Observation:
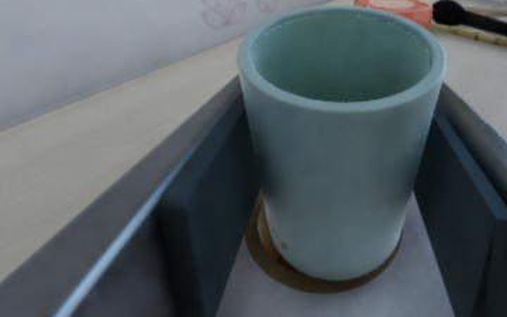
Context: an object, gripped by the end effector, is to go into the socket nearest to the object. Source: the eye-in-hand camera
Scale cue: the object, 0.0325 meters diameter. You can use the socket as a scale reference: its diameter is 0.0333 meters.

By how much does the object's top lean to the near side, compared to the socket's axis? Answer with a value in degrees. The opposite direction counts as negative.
9
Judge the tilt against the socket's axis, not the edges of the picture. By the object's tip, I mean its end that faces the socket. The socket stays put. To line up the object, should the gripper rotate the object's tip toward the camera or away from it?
Rotate the tip 9° toward the camera.
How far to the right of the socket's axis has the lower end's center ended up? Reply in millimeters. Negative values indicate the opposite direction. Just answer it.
2.8
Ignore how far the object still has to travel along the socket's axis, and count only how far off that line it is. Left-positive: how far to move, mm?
2.8 mm
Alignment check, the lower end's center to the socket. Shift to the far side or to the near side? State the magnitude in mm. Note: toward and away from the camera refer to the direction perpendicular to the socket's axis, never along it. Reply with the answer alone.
2.0 mm to the far side
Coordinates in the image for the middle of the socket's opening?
[323, 214]
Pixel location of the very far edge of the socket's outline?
[325, 170]
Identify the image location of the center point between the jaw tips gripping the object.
[337, 119]
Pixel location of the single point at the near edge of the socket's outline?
[321, 277]
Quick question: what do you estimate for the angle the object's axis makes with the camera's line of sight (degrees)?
32
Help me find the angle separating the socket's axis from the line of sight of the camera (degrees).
41
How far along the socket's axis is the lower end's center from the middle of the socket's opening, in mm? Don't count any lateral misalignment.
2.6 mm
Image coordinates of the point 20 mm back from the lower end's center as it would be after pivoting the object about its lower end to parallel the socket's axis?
[336, 150]
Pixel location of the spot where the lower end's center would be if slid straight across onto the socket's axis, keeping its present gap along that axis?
[323, 207]
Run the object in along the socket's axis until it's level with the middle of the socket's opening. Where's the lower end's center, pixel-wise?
[334, 221]
